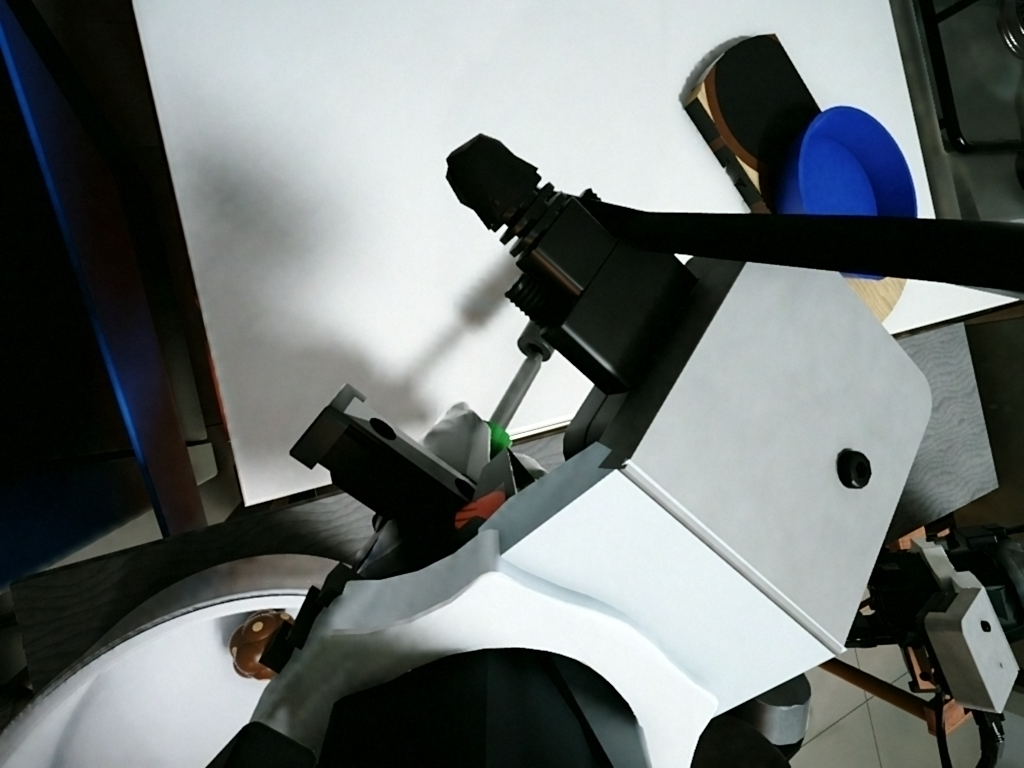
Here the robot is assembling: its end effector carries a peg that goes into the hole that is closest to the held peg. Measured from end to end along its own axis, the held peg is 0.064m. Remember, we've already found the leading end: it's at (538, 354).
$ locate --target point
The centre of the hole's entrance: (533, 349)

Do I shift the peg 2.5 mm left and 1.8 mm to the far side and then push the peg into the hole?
Yes. It's already straight, so go ahead.

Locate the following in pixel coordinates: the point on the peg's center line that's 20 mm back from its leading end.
(515, 392)

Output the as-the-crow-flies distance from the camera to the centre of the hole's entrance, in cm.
20.9 cm

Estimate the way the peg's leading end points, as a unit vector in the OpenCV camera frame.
[0.45, -0.77, 0.45]

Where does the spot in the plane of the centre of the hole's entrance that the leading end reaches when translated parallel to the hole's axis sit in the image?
(539, 350)

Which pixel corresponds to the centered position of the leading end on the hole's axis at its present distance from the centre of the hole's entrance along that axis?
(531, 353)
